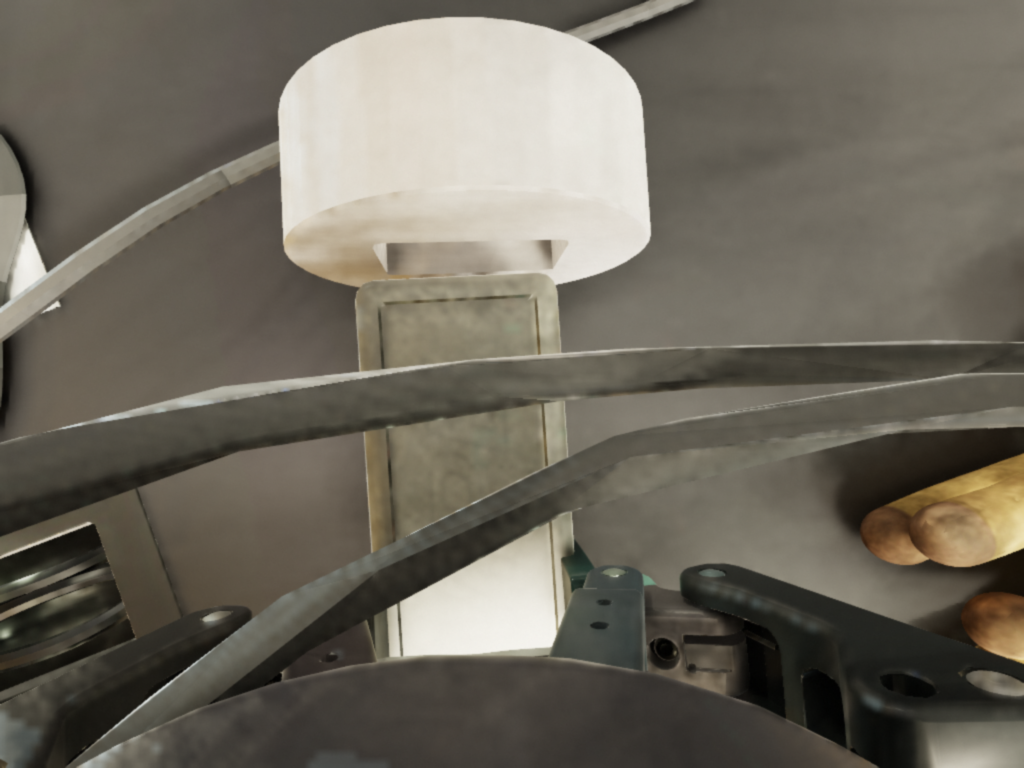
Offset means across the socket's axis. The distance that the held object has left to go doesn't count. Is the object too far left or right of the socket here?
left
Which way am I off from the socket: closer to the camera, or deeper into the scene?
Closer to the camera.
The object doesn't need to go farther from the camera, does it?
Yes, it does.
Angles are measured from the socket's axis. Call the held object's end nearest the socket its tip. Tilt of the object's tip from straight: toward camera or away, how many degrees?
Toward, 2°
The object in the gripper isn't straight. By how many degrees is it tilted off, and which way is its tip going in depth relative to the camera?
2°, tip toward the camera
